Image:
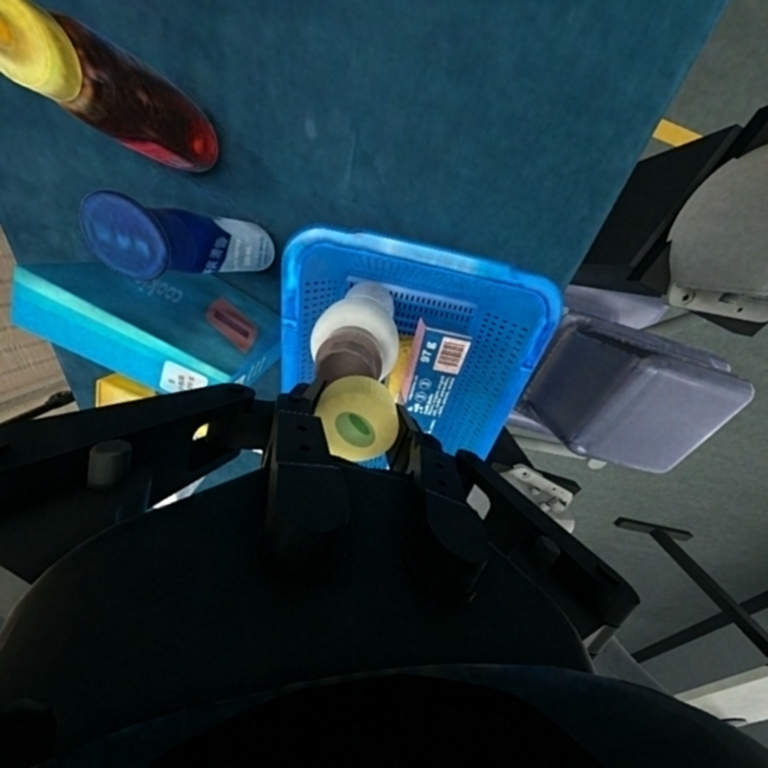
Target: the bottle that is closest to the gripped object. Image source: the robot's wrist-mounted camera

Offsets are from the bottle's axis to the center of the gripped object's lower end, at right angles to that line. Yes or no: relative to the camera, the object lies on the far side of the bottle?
Yes
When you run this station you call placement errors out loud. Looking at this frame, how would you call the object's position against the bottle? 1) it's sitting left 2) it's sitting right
2
